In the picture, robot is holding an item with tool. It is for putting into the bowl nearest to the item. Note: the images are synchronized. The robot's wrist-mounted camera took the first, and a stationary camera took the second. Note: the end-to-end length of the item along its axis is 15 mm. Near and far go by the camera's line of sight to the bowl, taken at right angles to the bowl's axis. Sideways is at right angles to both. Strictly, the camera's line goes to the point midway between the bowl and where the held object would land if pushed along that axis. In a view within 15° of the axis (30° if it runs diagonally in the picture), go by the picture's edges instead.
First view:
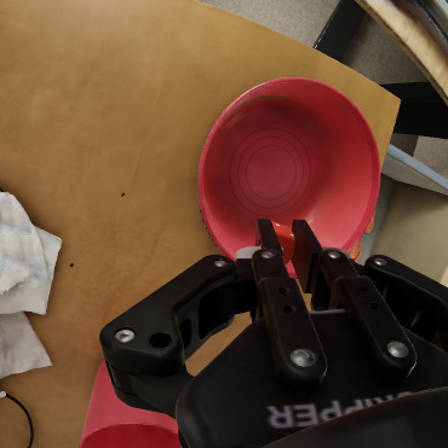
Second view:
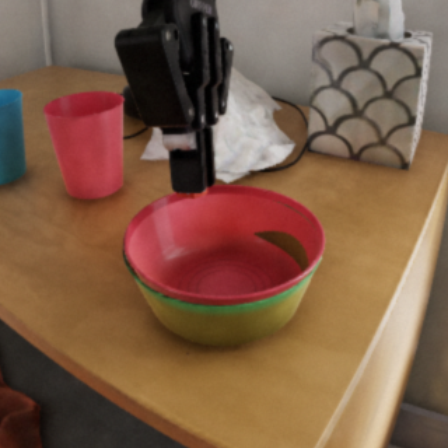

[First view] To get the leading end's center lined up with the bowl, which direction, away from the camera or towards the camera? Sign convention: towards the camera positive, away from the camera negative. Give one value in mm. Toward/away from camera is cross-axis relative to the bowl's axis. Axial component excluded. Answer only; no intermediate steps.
-4.5

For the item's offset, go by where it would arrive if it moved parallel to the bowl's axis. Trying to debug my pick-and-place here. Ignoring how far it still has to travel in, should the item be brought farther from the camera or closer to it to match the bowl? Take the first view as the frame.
Farther

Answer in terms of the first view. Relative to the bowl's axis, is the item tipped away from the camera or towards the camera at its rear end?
Towards

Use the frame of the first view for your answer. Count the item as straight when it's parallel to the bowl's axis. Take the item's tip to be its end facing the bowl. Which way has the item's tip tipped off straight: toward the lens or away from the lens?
Away from the lens, by 9.5°.

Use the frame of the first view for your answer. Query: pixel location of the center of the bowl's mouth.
(302, 183)

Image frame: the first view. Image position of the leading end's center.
(276, 236)

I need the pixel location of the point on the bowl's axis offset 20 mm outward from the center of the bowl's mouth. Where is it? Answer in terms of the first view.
(320, 190)

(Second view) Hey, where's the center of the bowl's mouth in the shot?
(224, 232)

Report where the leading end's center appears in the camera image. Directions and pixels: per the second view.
(192, 195)

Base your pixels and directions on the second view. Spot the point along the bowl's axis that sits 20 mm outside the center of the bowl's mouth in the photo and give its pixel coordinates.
(223, 203)

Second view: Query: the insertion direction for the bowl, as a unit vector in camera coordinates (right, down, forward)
[-0.01, 0.91, 0.41]

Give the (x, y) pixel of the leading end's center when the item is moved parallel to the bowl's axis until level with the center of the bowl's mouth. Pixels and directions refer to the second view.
(193, 210)

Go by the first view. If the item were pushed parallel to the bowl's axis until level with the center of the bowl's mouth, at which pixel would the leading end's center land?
(268, 230)
